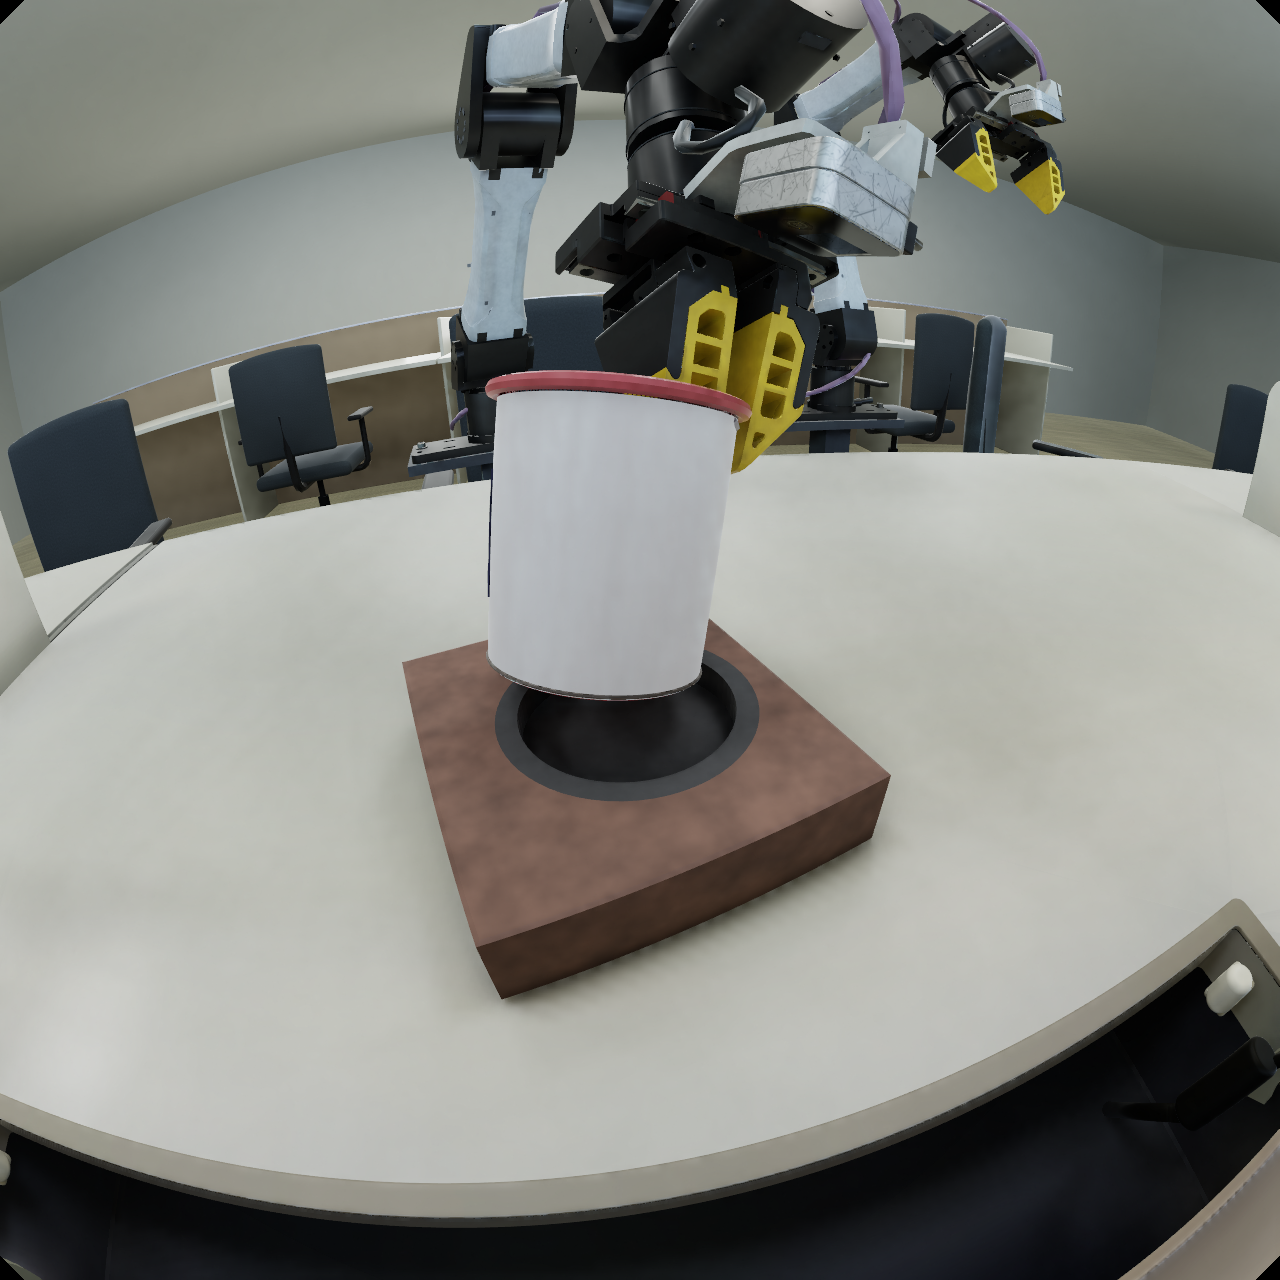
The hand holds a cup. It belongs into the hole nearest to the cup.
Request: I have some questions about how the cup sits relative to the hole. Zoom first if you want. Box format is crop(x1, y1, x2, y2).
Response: crop(240, 230, 930, 920)
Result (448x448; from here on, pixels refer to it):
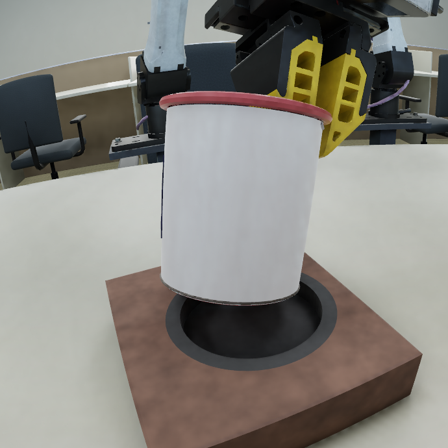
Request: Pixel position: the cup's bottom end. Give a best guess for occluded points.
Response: (229, 281)
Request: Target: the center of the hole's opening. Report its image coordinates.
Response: (250, 308)
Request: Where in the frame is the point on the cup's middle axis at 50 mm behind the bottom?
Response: (237, 194)
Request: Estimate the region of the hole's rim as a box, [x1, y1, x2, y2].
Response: [180, 271, 322, 358]
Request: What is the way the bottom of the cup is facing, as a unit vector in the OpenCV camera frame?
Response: [-0.10, 0.96, 0.27]
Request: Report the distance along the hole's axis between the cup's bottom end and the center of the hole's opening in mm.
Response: 12 mm
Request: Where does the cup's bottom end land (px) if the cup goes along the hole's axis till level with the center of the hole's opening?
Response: (231, 298)
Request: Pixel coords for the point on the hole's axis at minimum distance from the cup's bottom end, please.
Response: (249, 291)
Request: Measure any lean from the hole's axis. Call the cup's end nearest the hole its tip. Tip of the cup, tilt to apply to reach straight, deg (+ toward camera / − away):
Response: -15°
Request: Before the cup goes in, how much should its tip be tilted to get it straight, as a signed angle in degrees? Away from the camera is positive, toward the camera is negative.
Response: +15°
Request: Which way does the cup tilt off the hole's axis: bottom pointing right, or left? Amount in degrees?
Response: left, 9 degrees
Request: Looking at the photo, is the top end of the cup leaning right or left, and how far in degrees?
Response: Right, 9°
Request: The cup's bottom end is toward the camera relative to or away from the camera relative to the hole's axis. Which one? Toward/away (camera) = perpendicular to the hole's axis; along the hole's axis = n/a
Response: away
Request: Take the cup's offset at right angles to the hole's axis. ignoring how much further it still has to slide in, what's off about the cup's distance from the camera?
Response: it's too far
